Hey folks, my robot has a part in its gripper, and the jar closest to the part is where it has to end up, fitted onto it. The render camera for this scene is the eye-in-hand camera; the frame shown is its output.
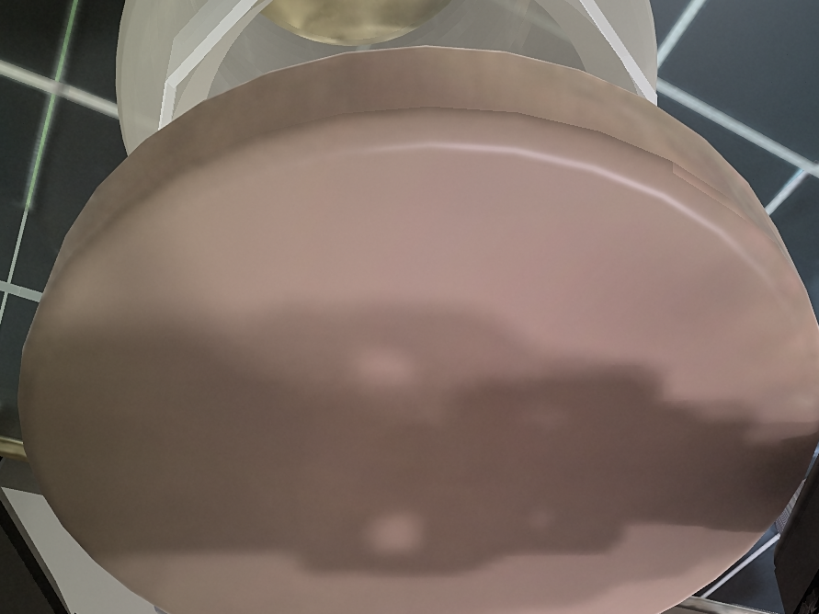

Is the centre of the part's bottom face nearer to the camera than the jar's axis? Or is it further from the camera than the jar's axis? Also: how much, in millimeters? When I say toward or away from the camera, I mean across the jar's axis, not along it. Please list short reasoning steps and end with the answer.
Leading end at [422, 399], jar at [411, 214]
Gap along the axis ≈ 23.1 mm
Pushed straight on, it lands at [406, 304]
Its miss has a component of 87.9 px further from the camera
Scale that way ≈ 5.15 px/mm
Offset = 87.9 / 5.15 = 17.1 mm
So: 17.1 mm further
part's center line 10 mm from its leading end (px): [424, 448]
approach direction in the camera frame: [-0.12, -0.72, 0.68]
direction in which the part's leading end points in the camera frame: [-0.03, -0.73, 0.68]
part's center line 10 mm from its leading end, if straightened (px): [430, 447]
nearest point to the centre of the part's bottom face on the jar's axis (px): [429, 307]
